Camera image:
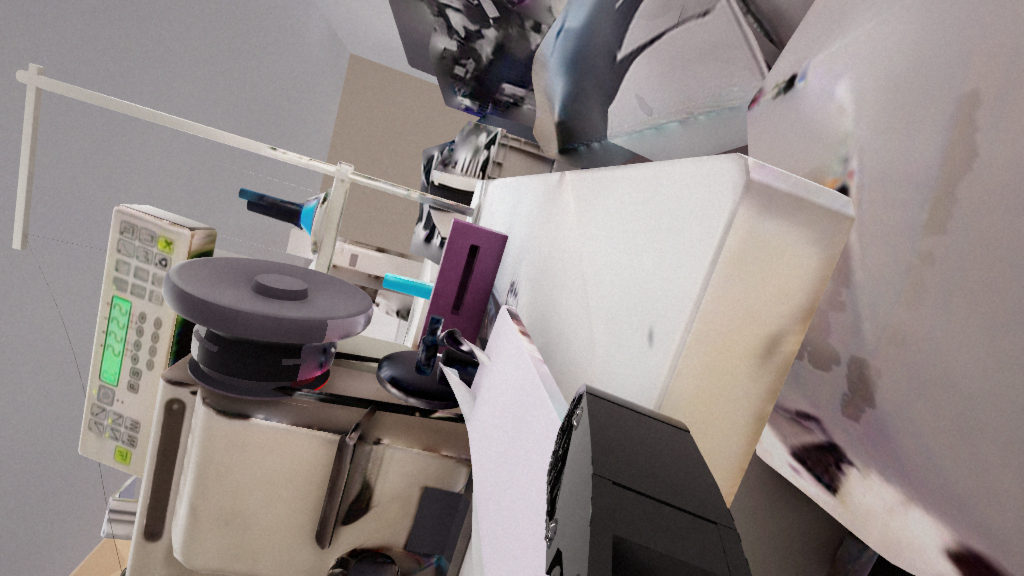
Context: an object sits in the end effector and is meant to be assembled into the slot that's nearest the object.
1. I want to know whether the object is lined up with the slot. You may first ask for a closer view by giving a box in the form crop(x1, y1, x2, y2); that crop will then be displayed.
crop(230, 46, 760, 576)
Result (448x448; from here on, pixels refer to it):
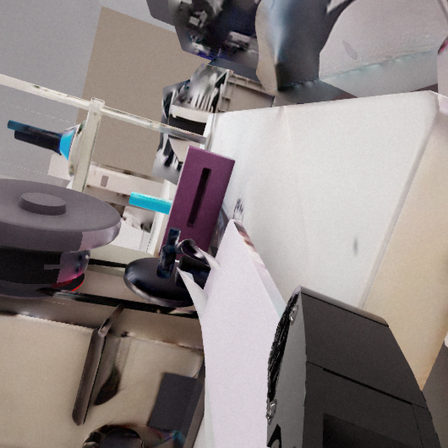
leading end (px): [218, 262]
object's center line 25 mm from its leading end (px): [222, 277]
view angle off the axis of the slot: 13 degrees
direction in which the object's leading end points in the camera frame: [-0.17, -0.27, 0.95]
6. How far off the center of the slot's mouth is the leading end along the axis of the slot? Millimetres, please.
Unclear from nearly end-on: probably 171 to 218 mm. A side view would help.
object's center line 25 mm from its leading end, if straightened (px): [222, 275]
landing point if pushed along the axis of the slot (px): [203, 207]
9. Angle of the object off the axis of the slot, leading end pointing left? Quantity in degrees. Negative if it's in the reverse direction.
0
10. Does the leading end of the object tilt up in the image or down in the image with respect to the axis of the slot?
up
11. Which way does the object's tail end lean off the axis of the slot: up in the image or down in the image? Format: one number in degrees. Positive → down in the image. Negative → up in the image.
2
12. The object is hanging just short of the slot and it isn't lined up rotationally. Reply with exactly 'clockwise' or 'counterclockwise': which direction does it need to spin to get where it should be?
counterclockwise
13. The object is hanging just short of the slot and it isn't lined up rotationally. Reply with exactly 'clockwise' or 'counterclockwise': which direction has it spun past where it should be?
clockwise
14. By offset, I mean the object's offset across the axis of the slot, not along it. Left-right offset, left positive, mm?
-5.0 mm
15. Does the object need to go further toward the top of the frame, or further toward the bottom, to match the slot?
Further toward the top
